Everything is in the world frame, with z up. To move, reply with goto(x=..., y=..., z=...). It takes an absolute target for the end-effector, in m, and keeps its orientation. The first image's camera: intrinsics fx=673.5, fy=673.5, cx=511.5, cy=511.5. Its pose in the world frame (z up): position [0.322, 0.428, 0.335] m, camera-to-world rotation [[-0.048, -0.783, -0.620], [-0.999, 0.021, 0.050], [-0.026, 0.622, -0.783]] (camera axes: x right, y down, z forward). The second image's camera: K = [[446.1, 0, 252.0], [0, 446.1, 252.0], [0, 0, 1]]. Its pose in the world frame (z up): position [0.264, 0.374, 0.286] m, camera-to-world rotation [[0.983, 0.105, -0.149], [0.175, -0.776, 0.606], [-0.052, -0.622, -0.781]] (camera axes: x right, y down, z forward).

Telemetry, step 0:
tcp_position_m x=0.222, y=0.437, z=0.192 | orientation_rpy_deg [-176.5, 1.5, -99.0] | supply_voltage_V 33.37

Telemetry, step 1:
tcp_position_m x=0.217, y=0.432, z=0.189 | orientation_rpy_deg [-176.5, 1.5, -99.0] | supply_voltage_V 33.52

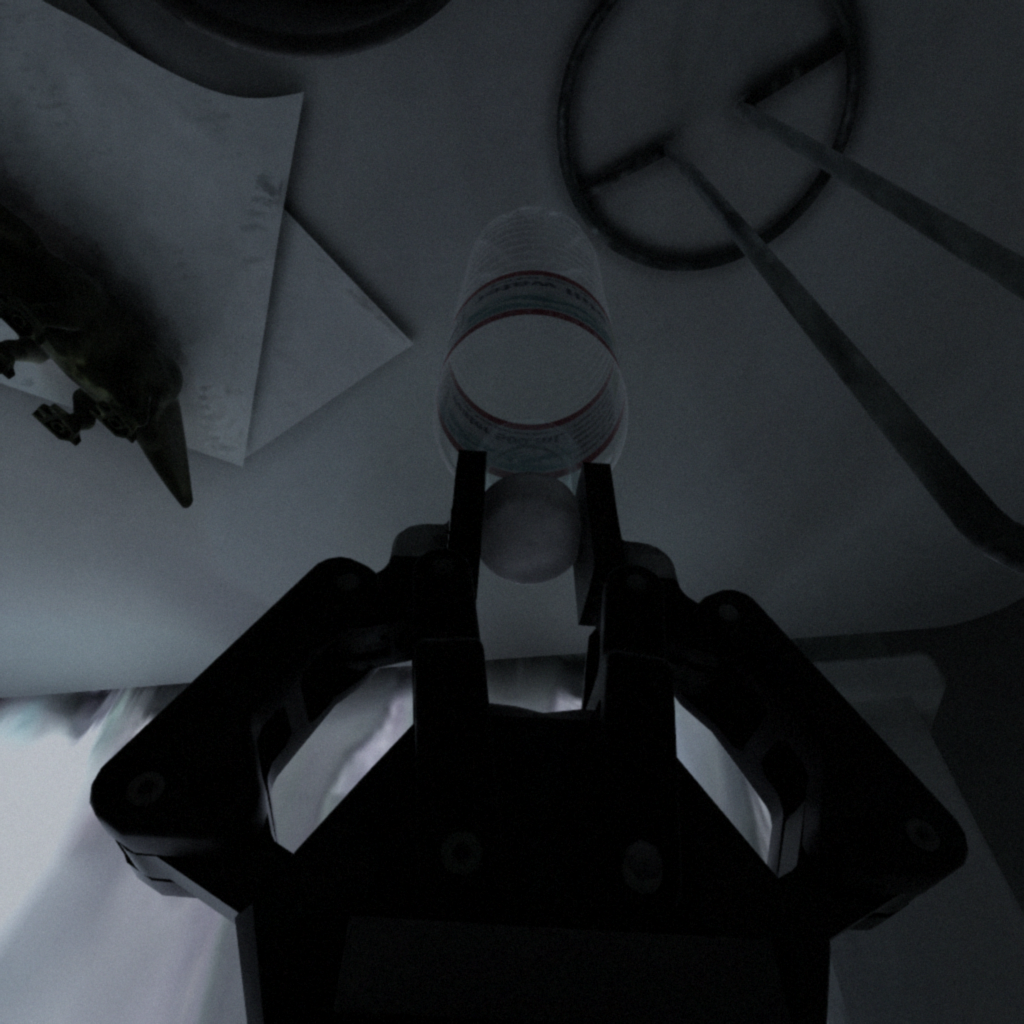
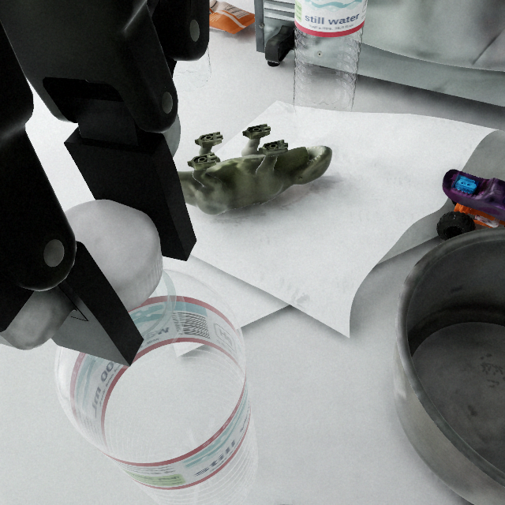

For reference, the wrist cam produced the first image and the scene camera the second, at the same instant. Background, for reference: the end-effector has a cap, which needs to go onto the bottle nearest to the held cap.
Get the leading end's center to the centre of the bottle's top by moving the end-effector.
goto(x=0.217, y=0.432, z=0.173)
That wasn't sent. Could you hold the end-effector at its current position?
goto(x=0.217, y=0.432, z=0.189)
